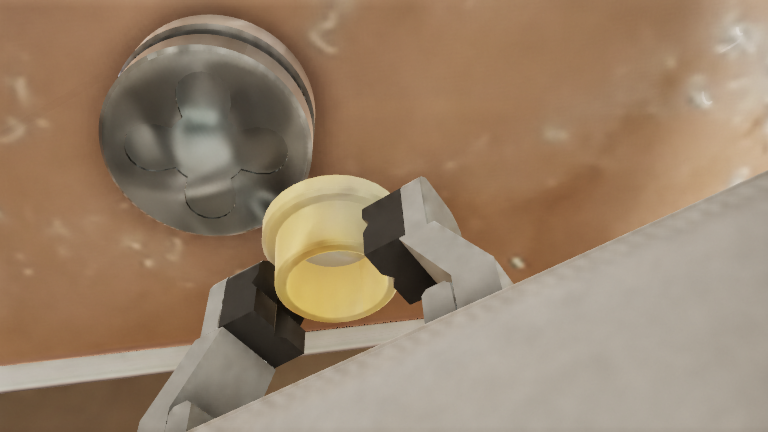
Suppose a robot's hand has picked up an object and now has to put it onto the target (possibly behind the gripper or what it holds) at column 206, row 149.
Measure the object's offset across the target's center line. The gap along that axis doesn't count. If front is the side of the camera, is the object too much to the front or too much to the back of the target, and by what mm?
Too much to the back, 10 mm.
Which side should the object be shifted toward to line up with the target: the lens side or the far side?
the lens side
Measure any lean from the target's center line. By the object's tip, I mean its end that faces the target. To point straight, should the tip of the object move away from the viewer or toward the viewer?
away
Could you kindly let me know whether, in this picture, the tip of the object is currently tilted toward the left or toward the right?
The tip is tilted toward the left.
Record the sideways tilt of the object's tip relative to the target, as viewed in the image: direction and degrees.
Left, 5°
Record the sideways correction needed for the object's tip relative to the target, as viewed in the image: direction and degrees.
Right, 5°
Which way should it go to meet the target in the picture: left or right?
Left
